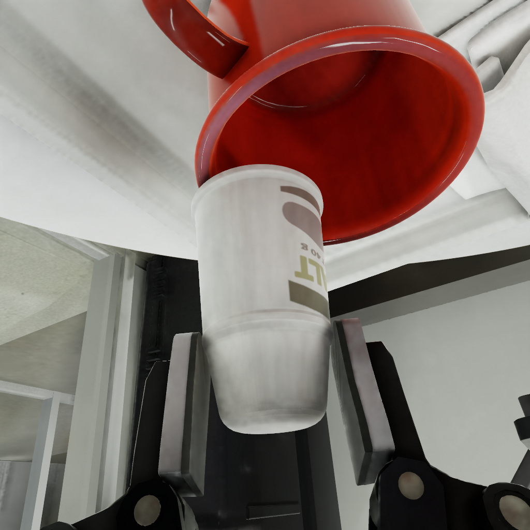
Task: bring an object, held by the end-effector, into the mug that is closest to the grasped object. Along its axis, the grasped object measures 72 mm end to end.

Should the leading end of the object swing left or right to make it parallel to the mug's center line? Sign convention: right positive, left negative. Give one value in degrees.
-1
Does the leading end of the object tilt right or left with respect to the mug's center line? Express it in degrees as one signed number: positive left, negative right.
-1
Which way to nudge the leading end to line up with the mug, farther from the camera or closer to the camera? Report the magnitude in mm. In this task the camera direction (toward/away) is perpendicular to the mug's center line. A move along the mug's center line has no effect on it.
8 mm closer
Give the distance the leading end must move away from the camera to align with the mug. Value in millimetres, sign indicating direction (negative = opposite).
-8
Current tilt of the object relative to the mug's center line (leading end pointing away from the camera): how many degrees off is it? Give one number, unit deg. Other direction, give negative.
-1
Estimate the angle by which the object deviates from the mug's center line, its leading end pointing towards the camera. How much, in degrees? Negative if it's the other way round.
1
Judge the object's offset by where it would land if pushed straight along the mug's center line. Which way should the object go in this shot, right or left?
It should go right.
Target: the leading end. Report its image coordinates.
(257, 209)
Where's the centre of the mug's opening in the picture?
(337, 170)
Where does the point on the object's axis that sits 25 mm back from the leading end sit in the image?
(262, 271)
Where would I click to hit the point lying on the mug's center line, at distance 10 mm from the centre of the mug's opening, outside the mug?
(343, 193)
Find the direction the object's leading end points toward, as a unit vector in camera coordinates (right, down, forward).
[-0.07, -0.87, 0.49]
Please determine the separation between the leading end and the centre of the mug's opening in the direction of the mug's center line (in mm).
3
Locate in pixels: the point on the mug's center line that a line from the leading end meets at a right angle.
(339, 177)
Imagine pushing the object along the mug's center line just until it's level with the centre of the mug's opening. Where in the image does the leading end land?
(256, 202)
